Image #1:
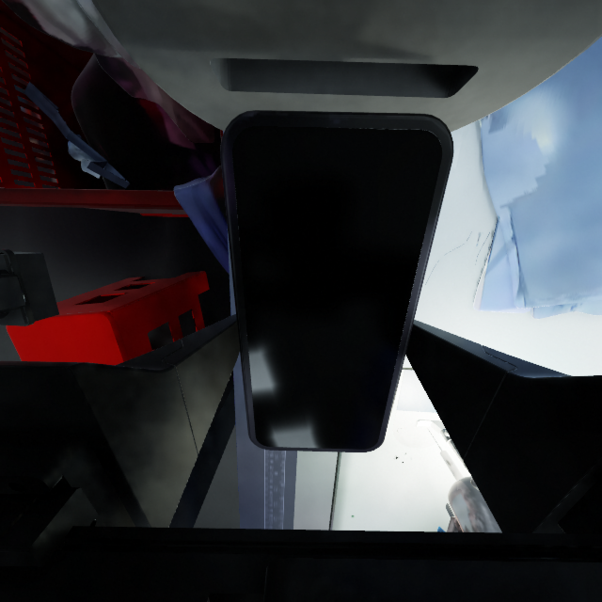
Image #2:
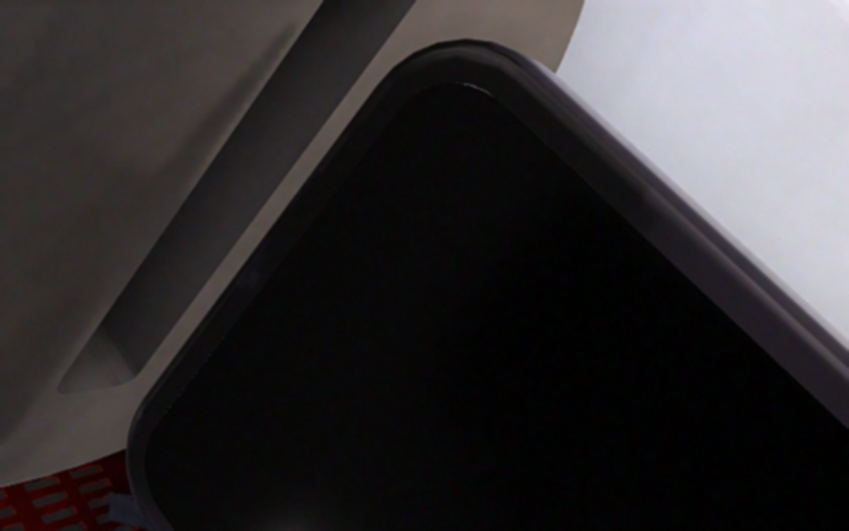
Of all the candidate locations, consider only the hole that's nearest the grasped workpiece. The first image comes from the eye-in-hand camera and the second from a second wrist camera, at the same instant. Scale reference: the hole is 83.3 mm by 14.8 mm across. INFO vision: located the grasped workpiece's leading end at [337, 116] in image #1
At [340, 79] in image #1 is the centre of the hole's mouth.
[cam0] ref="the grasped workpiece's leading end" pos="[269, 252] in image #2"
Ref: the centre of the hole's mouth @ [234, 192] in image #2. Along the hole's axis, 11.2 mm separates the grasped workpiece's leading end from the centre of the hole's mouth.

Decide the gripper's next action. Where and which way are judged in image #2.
Swing the grasped workpiece's rear end 4° to the left and 5° toward the viewer, pivoting on its leading end. Move the grasped workpiece 1 mm to the right and 1 mm away from the viewer. Then push it straight in.
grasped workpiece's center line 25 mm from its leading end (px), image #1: [332, 198]
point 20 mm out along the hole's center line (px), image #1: [335, 148]
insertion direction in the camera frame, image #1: [0.04, -0.96, -0.26]
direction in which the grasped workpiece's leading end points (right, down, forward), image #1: [0.02, -0.93, -0.37]
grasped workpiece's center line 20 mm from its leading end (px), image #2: [370, 366]
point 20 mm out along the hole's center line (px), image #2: [316, 300]
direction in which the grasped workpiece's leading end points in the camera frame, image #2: [-0.67, -0.70, 0.26]
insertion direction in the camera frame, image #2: [-0.60, -0.72, 0.35]
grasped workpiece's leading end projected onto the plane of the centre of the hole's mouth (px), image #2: [224, 192]
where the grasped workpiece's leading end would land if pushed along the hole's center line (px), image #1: [340, 75]
